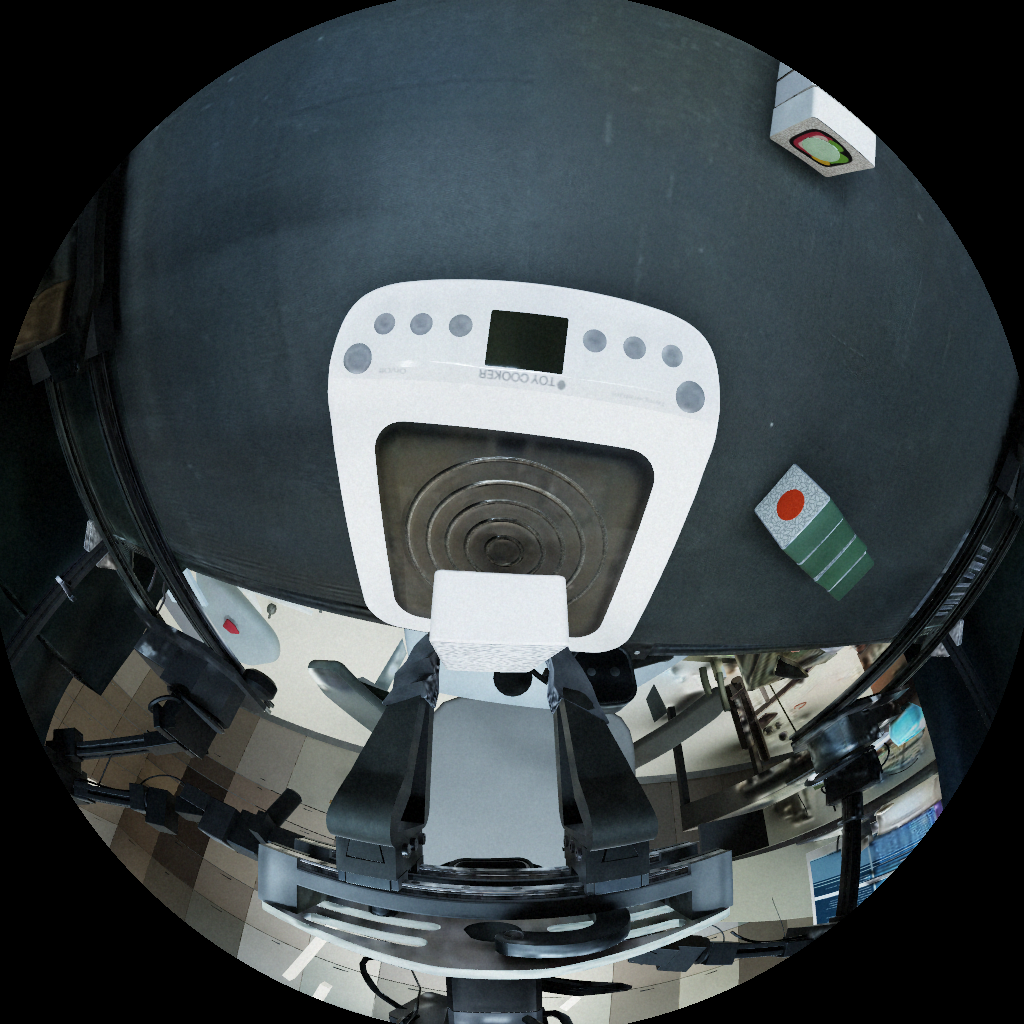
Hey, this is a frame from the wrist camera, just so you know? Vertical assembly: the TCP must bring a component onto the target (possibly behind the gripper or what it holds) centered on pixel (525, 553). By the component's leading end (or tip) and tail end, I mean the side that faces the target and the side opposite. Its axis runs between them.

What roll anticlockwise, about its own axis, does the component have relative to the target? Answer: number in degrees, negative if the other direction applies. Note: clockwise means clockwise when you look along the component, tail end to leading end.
-2
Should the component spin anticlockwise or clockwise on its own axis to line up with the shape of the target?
anticlockwise
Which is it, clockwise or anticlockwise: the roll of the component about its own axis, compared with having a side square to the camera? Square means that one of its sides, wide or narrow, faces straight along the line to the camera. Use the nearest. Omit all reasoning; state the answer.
clockwise
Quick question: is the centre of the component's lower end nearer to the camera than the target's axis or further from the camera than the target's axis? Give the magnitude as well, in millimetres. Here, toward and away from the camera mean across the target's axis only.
nearer, 2.9 mm
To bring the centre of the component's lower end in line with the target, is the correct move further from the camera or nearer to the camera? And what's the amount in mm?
further, 2.9 mm
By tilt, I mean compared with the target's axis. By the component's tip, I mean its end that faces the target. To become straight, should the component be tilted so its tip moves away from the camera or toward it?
It should be tilted so its tip moves away from the camera.
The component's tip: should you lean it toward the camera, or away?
away
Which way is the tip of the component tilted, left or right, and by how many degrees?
Left, 7 degrees
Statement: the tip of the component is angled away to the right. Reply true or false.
false
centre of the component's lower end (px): (493, 605)
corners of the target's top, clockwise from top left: (368, 380), (720, 427), (621, 656), (398, 628)
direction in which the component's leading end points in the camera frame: [0.00, -0.86, 0.52]
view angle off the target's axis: 40°
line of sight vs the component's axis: 74°
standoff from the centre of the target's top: 35.4 mm
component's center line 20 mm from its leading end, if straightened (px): (486, 649)
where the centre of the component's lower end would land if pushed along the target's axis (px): (503, 545)
